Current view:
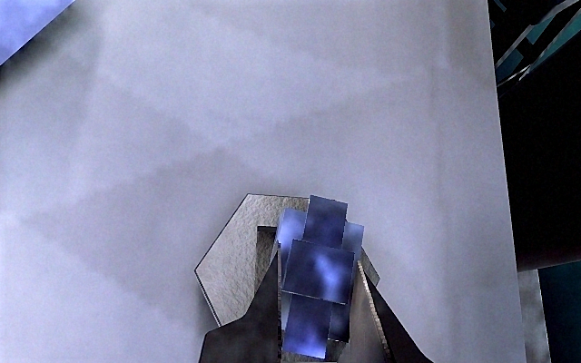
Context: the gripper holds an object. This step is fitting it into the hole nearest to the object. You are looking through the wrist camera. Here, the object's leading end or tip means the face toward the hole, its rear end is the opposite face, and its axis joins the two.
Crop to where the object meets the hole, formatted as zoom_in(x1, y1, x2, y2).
zoom_in(170, 133, 400, 363)
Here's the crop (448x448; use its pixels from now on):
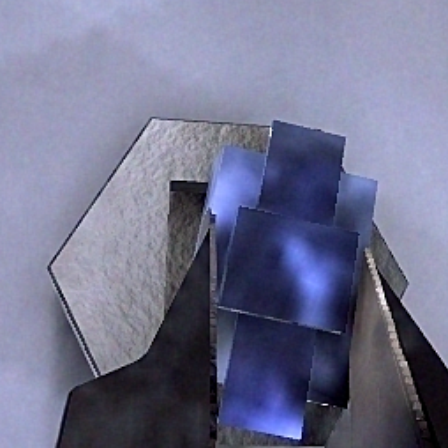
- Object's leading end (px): [267, 279]
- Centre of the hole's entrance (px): [234, 275]
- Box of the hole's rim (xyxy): [160, 179, 302, 375]
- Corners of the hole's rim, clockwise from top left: [170, 179], [301, 187], [302, 375], [160, 371]
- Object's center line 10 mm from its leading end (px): [286, 271]
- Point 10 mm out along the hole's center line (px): [246, 265]
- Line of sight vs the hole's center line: 12°
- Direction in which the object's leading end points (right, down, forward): [-0.18, 0.30, 0.94]
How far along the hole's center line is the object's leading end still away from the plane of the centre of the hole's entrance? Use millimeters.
Hard to tell from nearly end-on: roughly 14 to 28 mm. A look from the side would settle it.
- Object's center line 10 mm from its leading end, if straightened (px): [285, 268]
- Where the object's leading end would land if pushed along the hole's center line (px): [241, 294]
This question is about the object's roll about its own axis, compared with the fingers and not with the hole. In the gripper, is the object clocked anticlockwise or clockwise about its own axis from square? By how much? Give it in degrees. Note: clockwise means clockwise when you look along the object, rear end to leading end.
0°
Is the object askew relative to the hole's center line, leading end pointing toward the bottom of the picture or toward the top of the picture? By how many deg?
Up, 1°
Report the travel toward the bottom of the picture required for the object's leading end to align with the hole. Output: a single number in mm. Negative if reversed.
-3
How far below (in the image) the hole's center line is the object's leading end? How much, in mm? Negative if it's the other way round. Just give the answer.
3
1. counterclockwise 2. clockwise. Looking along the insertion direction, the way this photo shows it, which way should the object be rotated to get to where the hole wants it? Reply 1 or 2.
1
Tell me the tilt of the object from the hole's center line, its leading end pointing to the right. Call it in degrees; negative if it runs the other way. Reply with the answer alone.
-1
